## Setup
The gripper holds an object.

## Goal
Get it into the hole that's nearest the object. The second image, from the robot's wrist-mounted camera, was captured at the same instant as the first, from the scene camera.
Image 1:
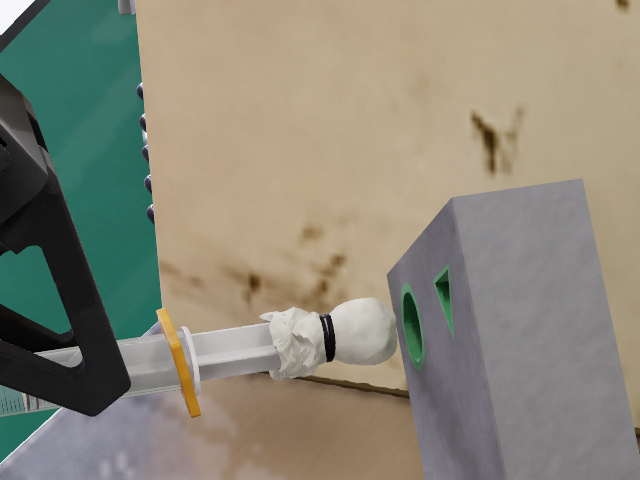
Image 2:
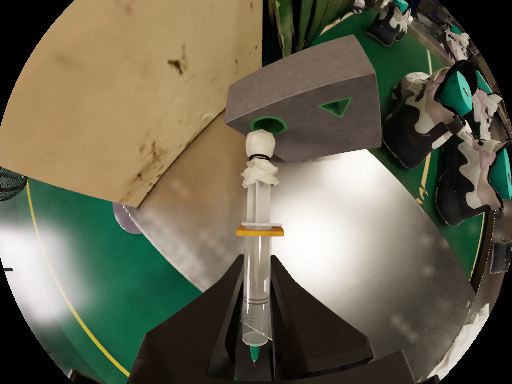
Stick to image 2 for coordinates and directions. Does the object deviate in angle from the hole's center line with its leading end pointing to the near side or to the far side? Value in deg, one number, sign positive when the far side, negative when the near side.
0

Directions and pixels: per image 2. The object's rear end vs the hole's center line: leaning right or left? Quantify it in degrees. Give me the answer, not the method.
0°

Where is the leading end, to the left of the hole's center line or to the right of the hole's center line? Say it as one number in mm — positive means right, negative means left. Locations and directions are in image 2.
-5.3

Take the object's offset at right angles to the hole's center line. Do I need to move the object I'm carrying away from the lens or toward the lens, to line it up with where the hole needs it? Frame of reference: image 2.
I need to move it toward the lens.

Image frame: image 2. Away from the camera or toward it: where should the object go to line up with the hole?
Toward it
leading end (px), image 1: (395, 328)
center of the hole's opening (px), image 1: (412, 327)
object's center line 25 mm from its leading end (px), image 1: (309, 341)
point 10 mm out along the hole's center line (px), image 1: (378, 333)
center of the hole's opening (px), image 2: (268, 126)
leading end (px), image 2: (260, 132)
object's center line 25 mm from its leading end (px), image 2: (260, 167)
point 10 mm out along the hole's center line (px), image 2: (268, 139)
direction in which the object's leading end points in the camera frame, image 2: [0.02, -0.98, 0.20]
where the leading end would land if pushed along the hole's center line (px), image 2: (260, 128)
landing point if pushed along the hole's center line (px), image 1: (408, 326)

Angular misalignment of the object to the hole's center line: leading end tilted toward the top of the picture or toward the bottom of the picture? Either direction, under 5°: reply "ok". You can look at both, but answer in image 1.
ok

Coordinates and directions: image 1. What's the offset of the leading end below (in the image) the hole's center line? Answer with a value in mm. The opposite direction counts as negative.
-0.5
